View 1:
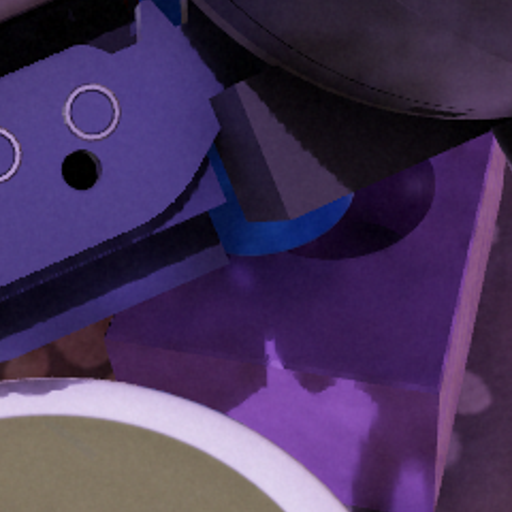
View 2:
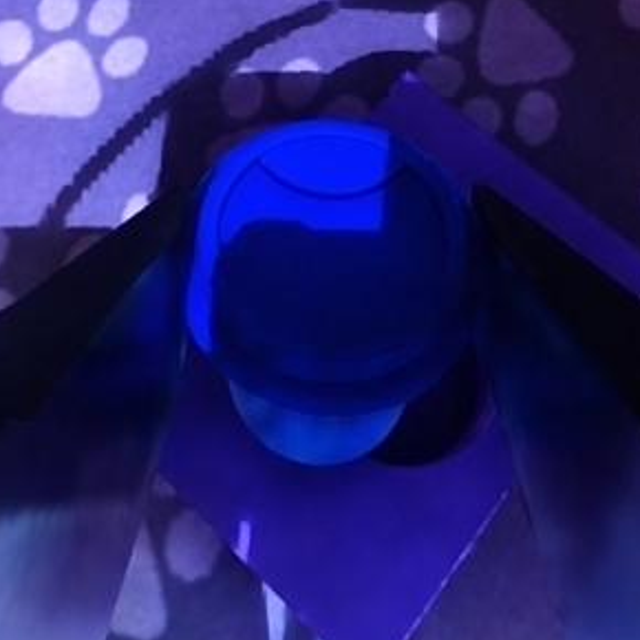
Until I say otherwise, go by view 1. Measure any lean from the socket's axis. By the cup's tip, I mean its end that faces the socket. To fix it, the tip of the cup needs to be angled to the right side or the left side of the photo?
It needs to be angled to the left side.

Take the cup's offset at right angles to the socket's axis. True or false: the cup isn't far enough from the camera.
True

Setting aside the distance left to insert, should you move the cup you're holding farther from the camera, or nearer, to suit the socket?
Farther

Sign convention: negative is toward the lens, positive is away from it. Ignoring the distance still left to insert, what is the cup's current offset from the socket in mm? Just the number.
-9.1

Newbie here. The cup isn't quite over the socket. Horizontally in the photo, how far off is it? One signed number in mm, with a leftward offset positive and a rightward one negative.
+10.8 mm

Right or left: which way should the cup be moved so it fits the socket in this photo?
right

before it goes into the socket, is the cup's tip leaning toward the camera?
yes

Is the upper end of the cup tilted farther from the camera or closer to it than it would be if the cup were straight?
farther
